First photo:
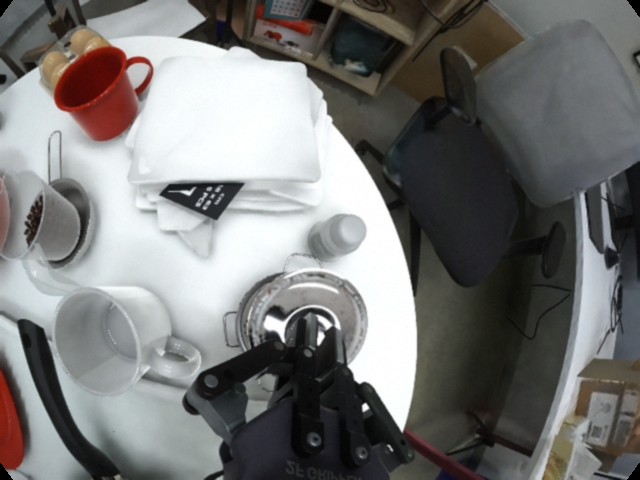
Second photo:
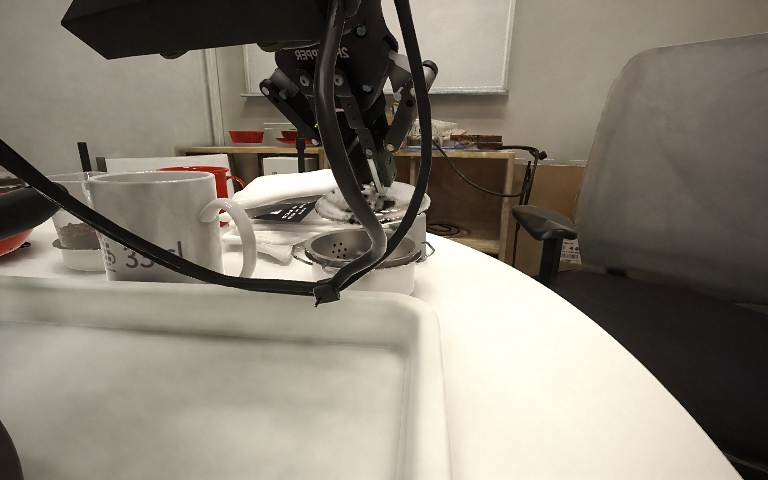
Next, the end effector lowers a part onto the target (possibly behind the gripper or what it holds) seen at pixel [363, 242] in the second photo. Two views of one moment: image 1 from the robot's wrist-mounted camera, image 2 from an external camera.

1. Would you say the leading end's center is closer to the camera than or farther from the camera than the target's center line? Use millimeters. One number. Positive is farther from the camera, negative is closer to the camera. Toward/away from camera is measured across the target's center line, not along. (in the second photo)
3
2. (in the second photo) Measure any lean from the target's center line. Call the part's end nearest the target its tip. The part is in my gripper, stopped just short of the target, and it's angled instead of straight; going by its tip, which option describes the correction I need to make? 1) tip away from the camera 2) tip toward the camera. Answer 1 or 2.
2
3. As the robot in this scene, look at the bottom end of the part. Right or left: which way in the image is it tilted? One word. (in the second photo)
right
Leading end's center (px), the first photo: (309, 328)
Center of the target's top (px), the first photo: (291, 326)
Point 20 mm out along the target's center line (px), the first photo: (296, 330)
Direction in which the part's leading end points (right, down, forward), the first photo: [-0.23, -0.01, 0.97]
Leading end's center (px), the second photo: (372, 202)
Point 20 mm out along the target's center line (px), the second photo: (363, 220)
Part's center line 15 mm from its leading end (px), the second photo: (371, 185)
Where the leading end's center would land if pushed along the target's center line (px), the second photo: (372, 241)
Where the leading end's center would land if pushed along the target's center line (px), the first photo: (299, 322)
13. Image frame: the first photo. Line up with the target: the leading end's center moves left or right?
Left
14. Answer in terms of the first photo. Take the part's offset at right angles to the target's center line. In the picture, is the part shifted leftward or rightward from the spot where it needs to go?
It's shifted rightward.
